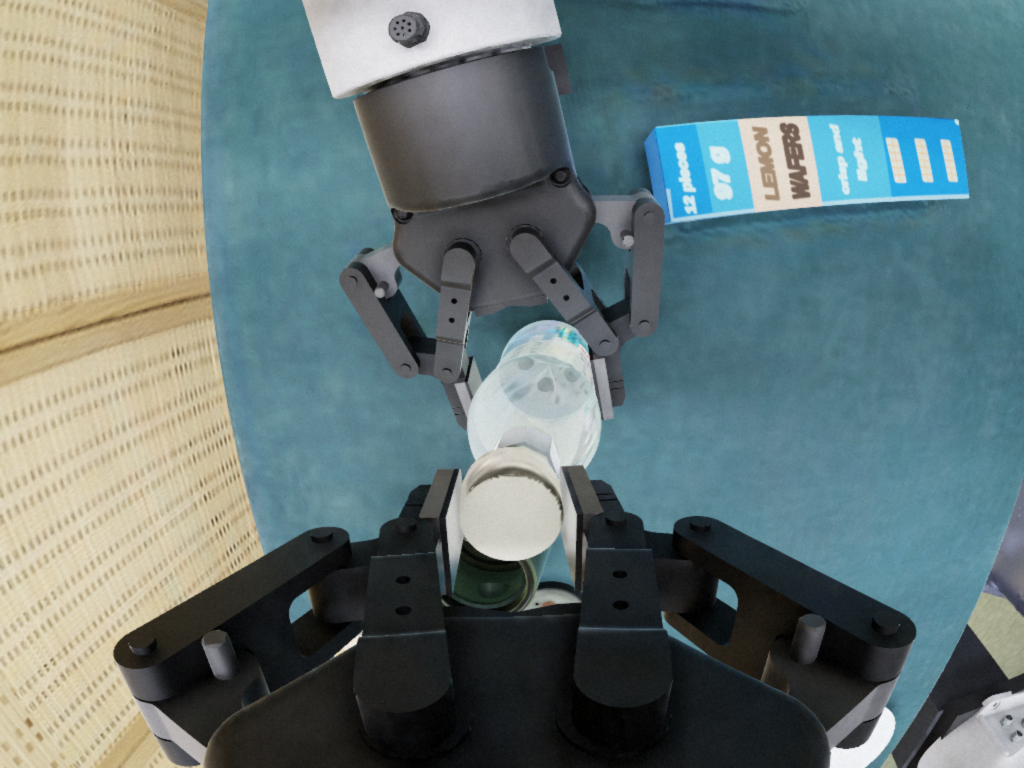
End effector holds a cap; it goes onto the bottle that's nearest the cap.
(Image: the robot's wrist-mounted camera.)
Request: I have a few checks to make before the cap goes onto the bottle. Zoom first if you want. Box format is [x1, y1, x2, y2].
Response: [420, 400, 580, 560]
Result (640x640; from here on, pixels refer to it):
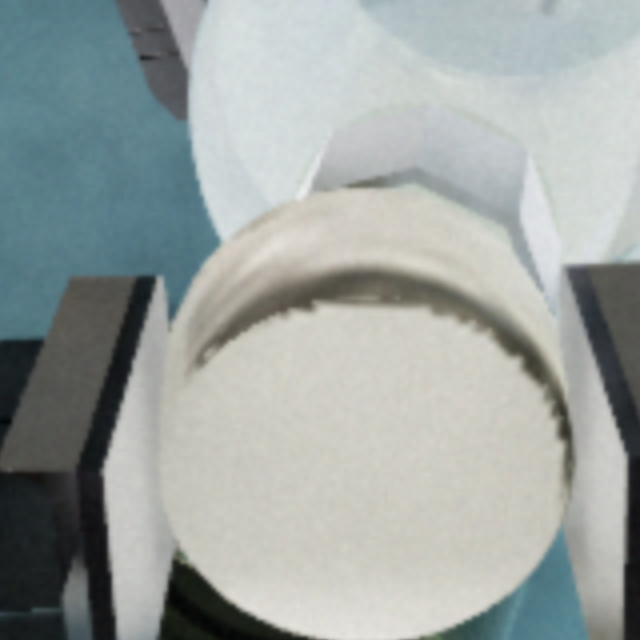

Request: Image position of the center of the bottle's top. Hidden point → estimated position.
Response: (405, 302)

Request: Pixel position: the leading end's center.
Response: (362, 359)

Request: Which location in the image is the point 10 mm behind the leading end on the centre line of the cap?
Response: (364, 420)

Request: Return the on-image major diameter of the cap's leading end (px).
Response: 377 px

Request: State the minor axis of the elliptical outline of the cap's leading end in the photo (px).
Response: 330 px

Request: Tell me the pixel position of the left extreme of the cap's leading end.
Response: (177, 320)

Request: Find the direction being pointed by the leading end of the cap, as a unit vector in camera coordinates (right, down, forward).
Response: [-0.02, -0.27, 0.96]

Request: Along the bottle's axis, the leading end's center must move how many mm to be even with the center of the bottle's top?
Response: 15.8 mm

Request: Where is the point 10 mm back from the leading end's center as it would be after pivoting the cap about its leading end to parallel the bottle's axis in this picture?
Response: (345, 421)

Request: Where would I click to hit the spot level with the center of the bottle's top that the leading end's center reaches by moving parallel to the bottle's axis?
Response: (387, 273)

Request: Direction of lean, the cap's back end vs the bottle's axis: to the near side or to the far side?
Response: Near side

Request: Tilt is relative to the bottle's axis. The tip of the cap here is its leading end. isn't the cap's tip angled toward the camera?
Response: no

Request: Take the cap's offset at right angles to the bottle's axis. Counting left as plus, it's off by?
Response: 2.2 mm

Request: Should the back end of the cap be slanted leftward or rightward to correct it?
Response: It should be slanted leftward.

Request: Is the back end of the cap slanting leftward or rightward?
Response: It slants rightward.

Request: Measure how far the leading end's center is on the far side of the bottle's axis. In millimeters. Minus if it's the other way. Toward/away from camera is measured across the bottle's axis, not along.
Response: -2.3
